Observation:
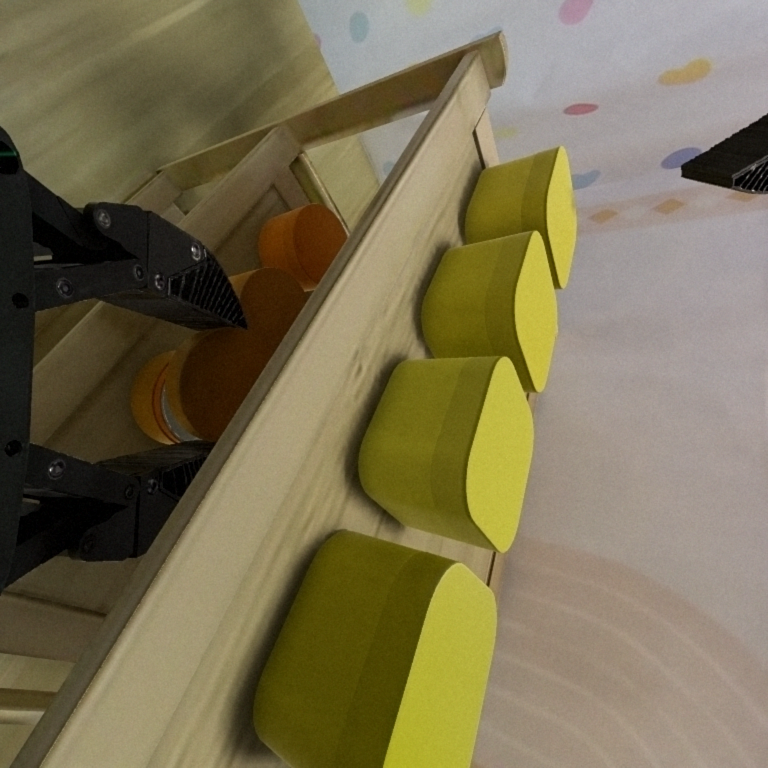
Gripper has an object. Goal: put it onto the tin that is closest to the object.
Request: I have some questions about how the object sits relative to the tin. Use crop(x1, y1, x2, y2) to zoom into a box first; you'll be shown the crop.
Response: crop(90, 230, 330, 470)
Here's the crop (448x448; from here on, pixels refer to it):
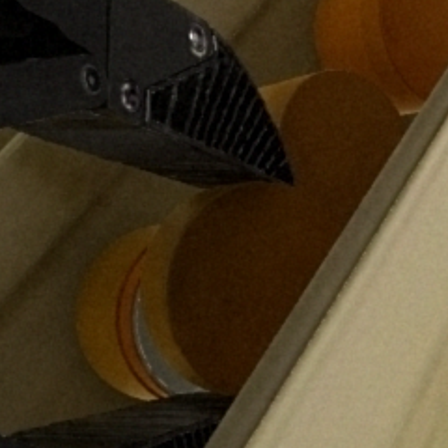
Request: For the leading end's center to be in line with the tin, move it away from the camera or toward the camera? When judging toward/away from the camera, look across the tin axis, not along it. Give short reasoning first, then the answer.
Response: Leading end at [247, 289], tin at [229, 316]
Gap along the axis ≈ 17.8 mm
Pushed straight on, it lands at [207, 288]
Its miss has a component of 23.9 px toward the camera
Scale that way ≈ 3.55 px/mm
Offset = 23.9 / 3.55 = 6.7 mm
Answer: away
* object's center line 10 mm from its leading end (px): [271, 289]
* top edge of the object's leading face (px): [253, 185]
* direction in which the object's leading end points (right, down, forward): [-0.83, 0.00, 0.56]
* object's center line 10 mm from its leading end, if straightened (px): [271, 290]
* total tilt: 1°
